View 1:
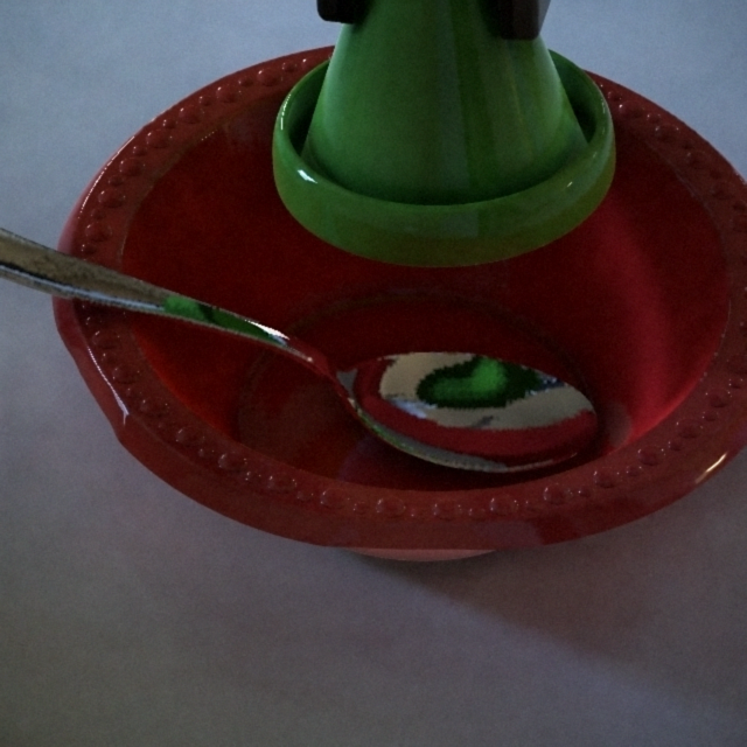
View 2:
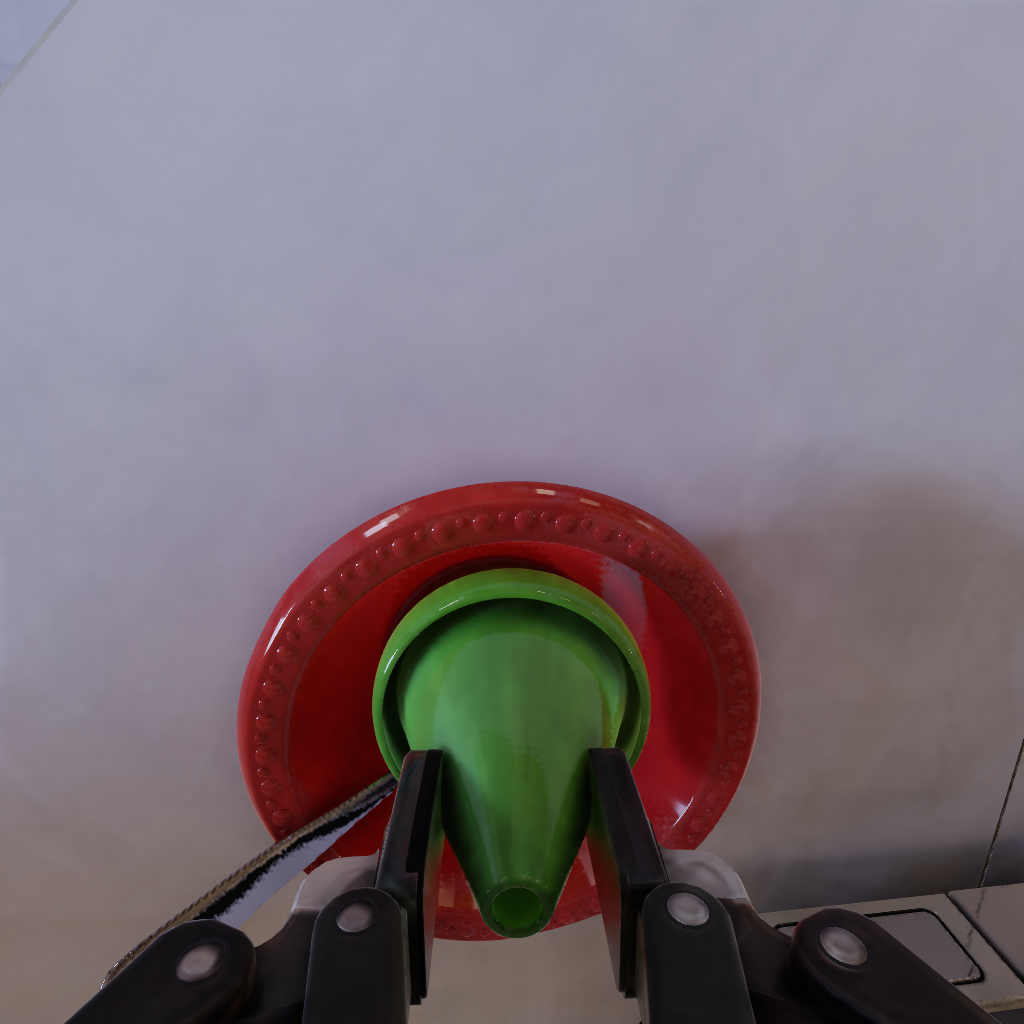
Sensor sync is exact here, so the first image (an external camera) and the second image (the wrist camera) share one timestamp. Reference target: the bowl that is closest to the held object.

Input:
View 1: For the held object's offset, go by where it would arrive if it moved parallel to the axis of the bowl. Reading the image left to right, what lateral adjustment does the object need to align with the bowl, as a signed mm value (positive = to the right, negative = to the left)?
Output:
-3 mm

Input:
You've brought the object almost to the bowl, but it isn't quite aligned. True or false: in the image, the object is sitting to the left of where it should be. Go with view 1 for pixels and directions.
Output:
False

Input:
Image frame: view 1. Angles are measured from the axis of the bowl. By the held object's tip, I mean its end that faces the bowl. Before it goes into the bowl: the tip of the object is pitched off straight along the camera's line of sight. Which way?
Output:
Toward the lens

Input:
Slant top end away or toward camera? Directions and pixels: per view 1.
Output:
toward

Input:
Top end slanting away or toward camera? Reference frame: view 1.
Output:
away

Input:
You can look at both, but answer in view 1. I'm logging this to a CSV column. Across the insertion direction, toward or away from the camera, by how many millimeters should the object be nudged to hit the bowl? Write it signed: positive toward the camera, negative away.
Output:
22

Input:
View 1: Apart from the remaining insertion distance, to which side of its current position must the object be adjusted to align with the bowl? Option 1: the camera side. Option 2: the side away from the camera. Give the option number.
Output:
1

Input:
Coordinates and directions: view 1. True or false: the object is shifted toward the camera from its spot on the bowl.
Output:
False

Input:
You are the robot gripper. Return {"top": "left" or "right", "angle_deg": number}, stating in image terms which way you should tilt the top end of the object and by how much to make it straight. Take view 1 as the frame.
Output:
{"top": "right", "angle_deg": 5}

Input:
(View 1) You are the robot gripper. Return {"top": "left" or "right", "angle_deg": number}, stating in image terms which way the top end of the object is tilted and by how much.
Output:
{"top": "left", "angle_deg": 5}

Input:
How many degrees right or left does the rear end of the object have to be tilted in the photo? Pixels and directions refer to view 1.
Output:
5° right.
